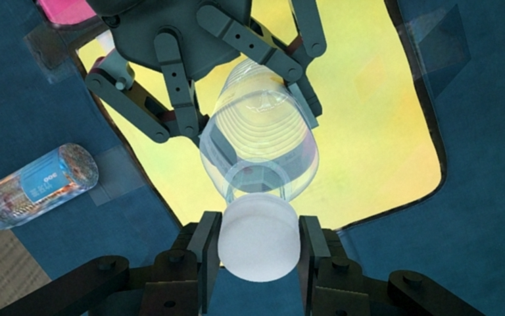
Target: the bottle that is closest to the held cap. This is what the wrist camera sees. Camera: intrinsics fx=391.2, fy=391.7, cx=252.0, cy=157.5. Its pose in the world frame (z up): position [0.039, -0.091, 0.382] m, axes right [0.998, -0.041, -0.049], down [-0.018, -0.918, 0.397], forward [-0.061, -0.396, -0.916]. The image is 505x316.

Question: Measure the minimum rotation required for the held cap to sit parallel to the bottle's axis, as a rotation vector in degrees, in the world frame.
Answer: [-5, 0, 0]
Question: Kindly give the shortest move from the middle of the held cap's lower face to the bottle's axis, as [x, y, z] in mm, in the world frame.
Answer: [-1.8, 4.5, 0.0]
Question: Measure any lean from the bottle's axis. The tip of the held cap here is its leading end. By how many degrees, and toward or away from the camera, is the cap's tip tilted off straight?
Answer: 5 degrees, toward the camera.
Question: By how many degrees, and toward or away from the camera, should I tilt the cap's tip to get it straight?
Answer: 5 degrees, away from the camera.
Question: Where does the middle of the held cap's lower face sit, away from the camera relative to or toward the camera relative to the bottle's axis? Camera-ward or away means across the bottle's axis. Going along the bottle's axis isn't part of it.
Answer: Away
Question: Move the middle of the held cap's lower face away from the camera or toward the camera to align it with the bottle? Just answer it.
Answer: Toward
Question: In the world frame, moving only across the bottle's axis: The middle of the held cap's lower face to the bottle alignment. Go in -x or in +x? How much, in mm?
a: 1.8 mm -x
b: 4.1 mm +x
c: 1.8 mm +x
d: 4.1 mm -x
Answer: a
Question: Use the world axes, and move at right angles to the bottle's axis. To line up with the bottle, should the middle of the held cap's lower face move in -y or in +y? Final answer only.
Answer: +y
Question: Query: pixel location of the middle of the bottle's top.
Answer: (255, 206)
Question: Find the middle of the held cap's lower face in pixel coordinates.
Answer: (260, 224)
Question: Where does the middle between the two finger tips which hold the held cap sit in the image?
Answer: (259, 242)
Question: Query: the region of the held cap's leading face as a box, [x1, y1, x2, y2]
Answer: [221, 192, 298, 254]
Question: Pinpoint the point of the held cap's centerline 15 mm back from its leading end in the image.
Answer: (258, 249)
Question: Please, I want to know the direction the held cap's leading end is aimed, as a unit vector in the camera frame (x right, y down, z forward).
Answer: [0.05, -0.47, 0.88]
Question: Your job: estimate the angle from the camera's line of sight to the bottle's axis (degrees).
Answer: 31 deg
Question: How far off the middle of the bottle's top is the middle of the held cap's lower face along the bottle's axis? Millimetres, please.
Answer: 6.9 mm
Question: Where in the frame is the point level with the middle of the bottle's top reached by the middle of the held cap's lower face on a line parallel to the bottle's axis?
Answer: (260, 215)
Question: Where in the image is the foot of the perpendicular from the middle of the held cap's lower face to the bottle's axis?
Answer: (255, 215)
